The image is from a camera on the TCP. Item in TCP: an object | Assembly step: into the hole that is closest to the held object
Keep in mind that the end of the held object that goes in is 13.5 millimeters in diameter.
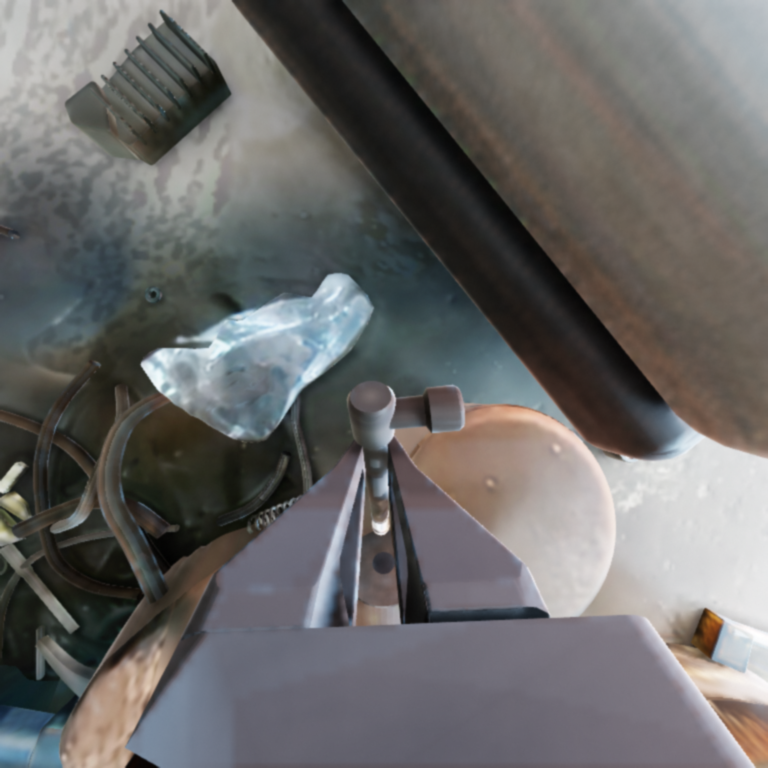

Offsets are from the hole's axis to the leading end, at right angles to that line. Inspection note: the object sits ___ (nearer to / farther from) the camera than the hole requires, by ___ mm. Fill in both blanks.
Farther from, 7 mm
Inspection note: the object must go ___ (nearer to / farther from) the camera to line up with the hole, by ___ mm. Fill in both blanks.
Nearer to, 7 mm
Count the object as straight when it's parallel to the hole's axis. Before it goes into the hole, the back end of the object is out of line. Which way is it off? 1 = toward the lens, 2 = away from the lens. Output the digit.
1
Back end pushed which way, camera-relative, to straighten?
Away from the camera.
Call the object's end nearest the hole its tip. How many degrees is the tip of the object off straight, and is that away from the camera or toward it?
28.9°, away from the camera
